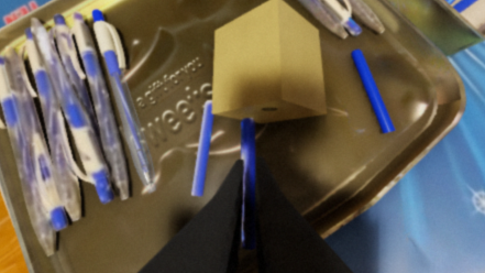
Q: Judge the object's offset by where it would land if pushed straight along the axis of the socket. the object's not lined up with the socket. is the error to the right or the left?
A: to the left

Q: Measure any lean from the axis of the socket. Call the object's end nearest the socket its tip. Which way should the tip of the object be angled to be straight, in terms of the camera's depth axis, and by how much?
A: Away from the camera, 9°

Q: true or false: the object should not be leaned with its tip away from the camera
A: false

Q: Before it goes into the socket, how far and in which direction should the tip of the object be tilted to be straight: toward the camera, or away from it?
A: 9° away from the camera
